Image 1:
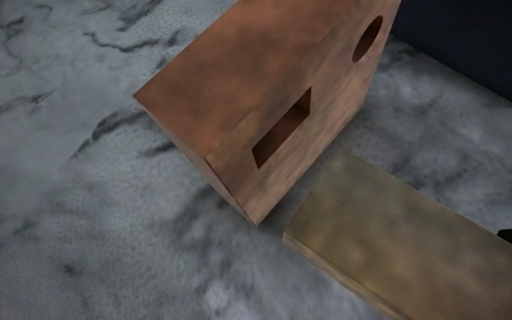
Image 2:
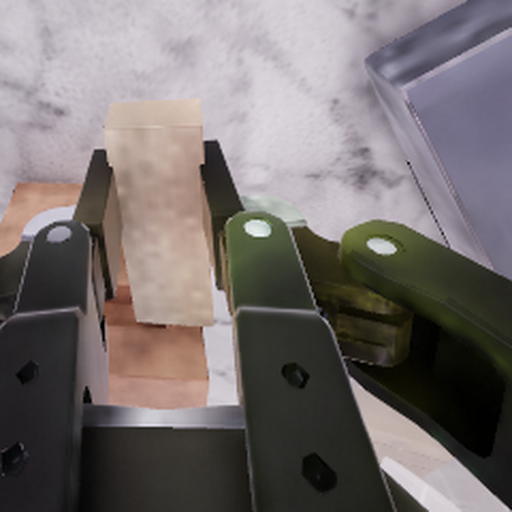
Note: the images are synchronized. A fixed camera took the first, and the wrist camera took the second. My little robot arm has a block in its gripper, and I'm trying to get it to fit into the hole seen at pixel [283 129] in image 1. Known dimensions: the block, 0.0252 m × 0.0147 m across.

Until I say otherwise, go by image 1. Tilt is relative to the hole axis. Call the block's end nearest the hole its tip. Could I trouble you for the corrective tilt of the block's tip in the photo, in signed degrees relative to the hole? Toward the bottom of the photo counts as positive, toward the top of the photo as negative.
-6°

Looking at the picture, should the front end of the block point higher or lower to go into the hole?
higher

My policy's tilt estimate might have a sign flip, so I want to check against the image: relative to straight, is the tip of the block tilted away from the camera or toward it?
The tip is tilted toward the camera.

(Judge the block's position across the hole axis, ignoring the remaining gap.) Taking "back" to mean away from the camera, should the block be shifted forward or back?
back

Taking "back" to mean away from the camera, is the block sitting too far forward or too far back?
too far forward

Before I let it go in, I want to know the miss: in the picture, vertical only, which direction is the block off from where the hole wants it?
Down
